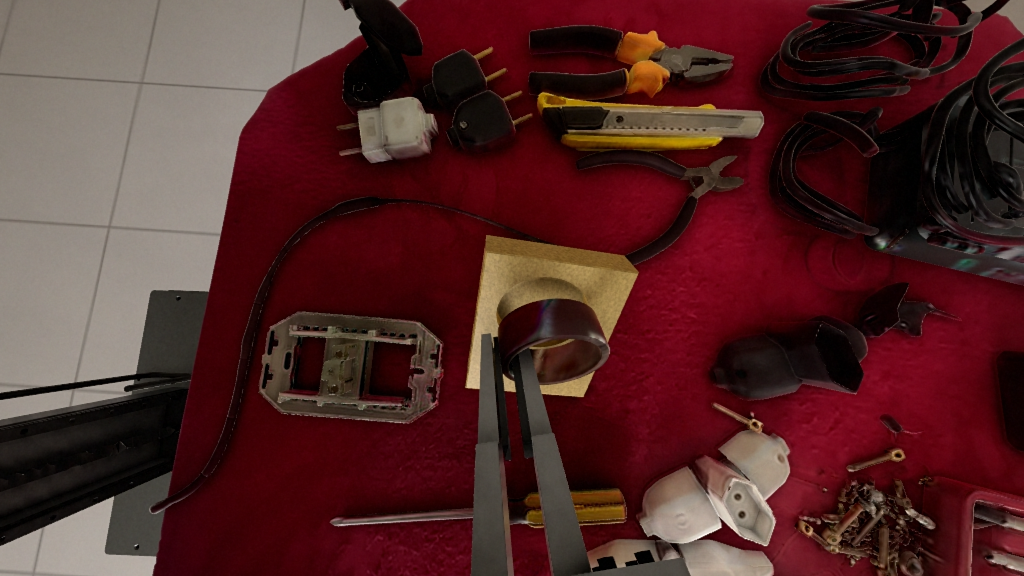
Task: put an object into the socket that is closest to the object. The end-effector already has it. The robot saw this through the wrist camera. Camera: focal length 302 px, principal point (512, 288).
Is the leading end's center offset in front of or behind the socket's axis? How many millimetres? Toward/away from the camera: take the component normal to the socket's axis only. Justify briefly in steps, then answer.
Leading end at (547, 328), socket at (542, 314)
Gap along the axis ≈ 16.7 mm
Pushed straight in, it lands at (542, 307)
Its miss has a component of 7.6 px toward the viewer
Scale that way ≈ 1.63 px/mm
Offset = 7.6 / 1.63 = 4.7 mm
Answer: in front, 4.7 mm
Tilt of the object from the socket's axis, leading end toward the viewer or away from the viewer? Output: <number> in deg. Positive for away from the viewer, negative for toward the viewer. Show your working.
If it were straight, the object would be seen about 40° from end-on
It's seen about 57° from end-on
Its tail end leans 57 - 40 = 17° away from the viewer, so its leading end points toward the viewer
Answer: -17
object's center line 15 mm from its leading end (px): (554, 358)
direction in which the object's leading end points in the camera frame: [-0.12, -0.74, 0.66]
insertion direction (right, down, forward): [-0.06, -0.52, 0.85]
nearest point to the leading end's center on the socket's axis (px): (548, 336)
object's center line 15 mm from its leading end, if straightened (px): (553, 352)
